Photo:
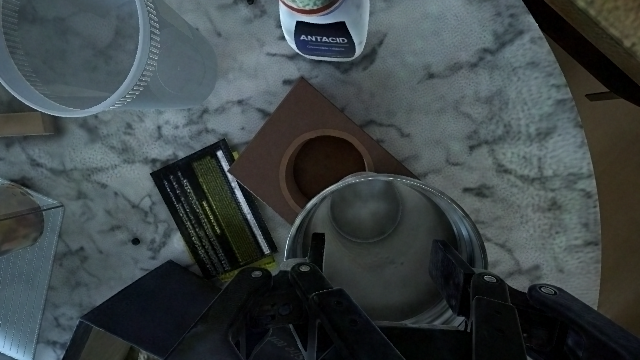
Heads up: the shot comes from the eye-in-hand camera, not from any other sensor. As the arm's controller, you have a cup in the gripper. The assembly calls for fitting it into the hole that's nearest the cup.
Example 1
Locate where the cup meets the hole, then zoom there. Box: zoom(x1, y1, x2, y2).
zoom(180, 60, 480, 360)
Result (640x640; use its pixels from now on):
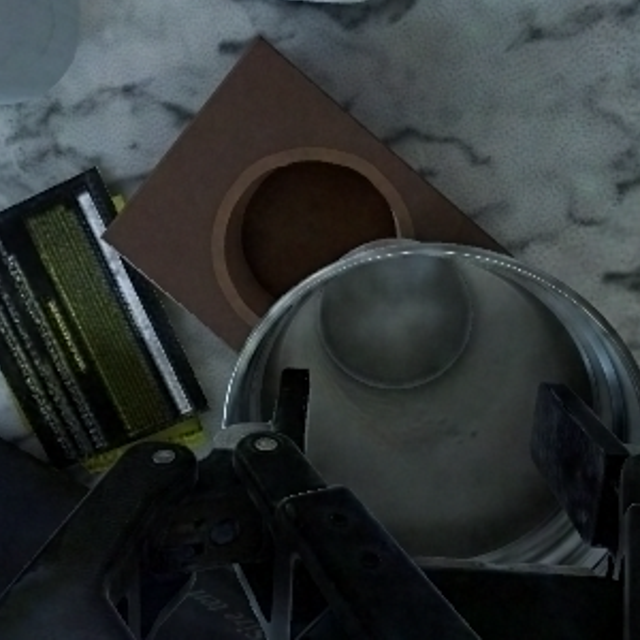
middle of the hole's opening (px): [312, 249]
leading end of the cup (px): [395, 312]
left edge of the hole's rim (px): [223, 248]
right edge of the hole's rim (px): [403, 251]
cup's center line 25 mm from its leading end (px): [399, 330]
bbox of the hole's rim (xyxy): [224, 160, 402, 336]
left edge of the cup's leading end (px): [319, 311]
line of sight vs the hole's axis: 10°
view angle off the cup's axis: 16°
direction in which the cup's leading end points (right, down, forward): [0.08, -0.18, 0.98]
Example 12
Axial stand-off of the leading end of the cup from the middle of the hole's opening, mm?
Hard to tell when looking along the axis: roughly 0 to 22 mm. A look from the side would help.
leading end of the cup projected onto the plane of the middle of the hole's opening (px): [395, 312]
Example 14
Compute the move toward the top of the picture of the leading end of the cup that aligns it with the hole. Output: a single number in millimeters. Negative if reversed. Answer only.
+26.1
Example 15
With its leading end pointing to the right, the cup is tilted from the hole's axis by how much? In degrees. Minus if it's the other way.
-1
